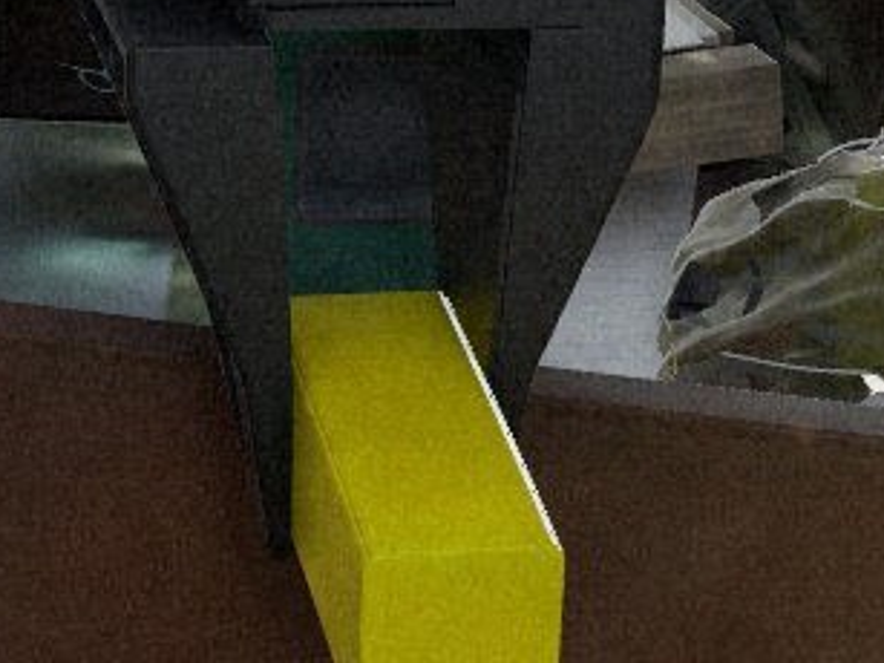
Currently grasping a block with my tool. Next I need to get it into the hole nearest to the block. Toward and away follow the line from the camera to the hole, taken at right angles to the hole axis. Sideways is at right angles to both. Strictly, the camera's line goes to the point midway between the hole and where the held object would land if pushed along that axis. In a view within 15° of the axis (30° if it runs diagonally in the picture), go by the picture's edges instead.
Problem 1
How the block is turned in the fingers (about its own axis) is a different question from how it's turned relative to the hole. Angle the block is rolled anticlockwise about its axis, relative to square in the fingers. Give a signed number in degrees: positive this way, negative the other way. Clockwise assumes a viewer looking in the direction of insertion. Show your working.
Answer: Across its leading end, its midline runs from [263, 379] to [445, 371]
Square in the fingers, that would run from [263, 377] to [445, 373]
So it's rolled about 1° anticlockwise
Final answer: +1
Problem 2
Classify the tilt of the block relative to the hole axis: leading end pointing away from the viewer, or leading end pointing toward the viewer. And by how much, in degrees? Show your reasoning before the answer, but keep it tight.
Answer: If it were straight, the block would be seen about 28° from end-on
It's seen about 27° from end-on
Its back end leans 28 - 27 = 1° toward the viewer, so its leading end points away from the viewer
Final answer: away, 1°
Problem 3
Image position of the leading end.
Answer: [354, 375]
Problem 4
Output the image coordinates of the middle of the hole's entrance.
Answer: [388, 137]
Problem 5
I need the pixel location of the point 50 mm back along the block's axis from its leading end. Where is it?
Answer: [415, 528]
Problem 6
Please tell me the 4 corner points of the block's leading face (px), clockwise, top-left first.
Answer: [266, 294], [449, 287], [441, 454], [261, 462]
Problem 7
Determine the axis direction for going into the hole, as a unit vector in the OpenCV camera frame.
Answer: [-0.14, -0.38, 0.91]
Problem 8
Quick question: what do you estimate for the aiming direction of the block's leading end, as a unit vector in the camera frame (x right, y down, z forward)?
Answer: [-0.15, -0.37, 0.92]
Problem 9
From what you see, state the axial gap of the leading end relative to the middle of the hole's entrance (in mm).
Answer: 73.9 mm
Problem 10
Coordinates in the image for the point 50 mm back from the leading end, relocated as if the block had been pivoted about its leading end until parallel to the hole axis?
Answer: [413, 531]
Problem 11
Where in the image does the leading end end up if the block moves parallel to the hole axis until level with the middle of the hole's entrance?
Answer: [281, 179]
